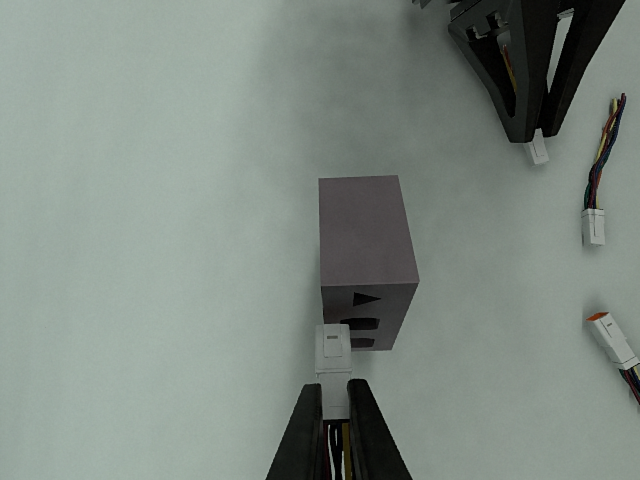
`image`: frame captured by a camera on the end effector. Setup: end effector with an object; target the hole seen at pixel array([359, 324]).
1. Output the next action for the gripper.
Shift the object 9 mm to the right and 11 mm further from the camera. Then guide it straight in.
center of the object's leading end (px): x=331, y=328
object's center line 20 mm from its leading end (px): x=335, y=396
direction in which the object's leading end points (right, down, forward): [-0.03, -0.83, 0.56]
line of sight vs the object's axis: 70 deg
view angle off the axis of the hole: 69 deg
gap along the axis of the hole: 5 mm
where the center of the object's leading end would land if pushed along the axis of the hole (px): x=331, y=313
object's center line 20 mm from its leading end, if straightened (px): x=334, y=396
